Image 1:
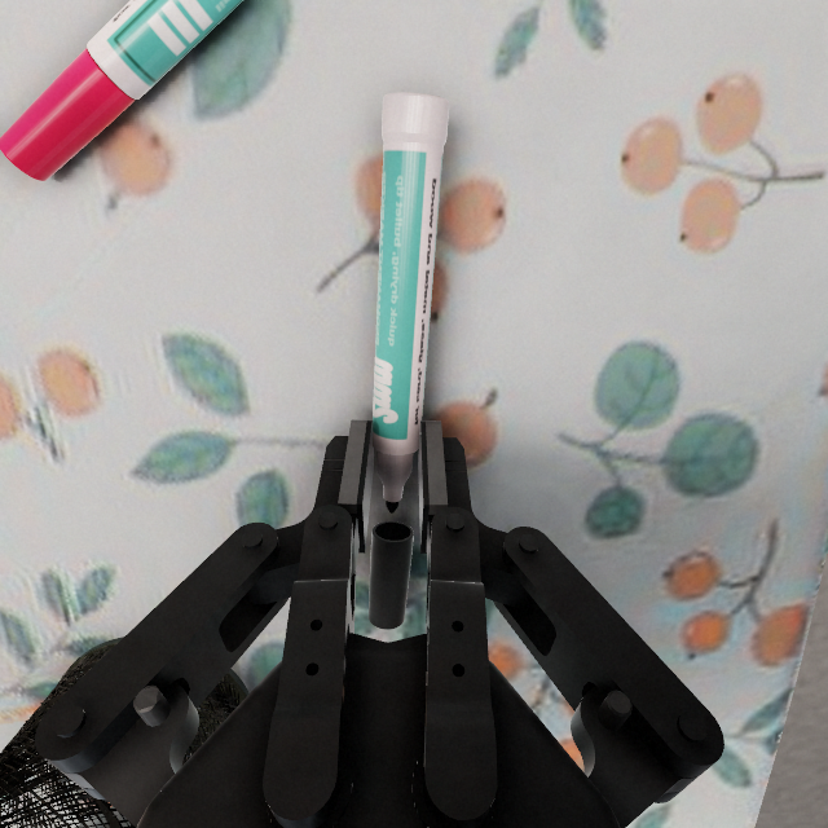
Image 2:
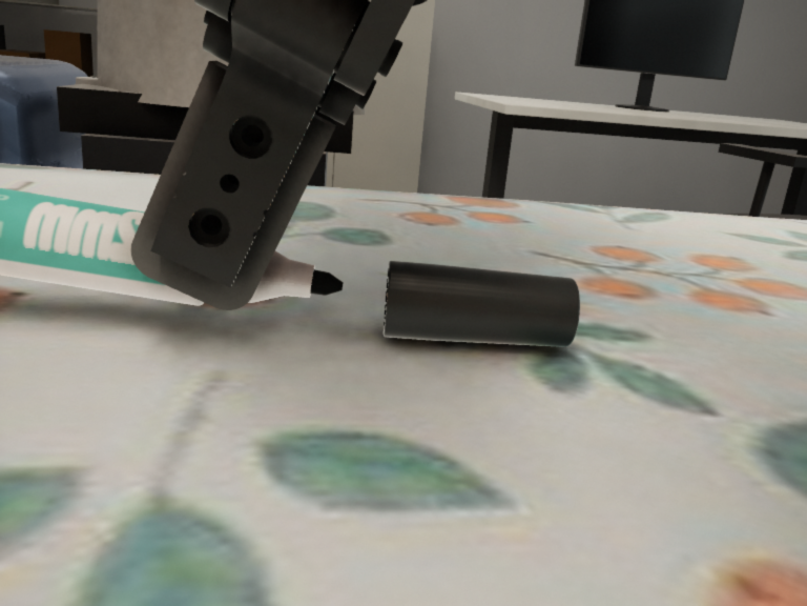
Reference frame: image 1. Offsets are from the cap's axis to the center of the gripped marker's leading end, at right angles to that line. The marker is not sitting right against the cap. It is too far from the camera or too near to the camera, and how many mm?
Too near to the camera, by 2.2 mm.

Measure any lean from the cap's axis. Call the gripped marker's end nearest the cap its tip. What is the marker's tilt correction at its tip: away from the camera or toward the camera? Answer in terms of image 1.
The tip needs 5.2° toward the camera.

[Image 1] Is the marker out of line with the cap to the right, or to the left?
left

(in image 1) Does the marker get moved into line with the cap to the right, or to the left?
right

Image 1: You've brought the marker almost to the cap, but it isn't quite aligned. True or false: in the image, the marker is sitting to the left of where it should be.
True
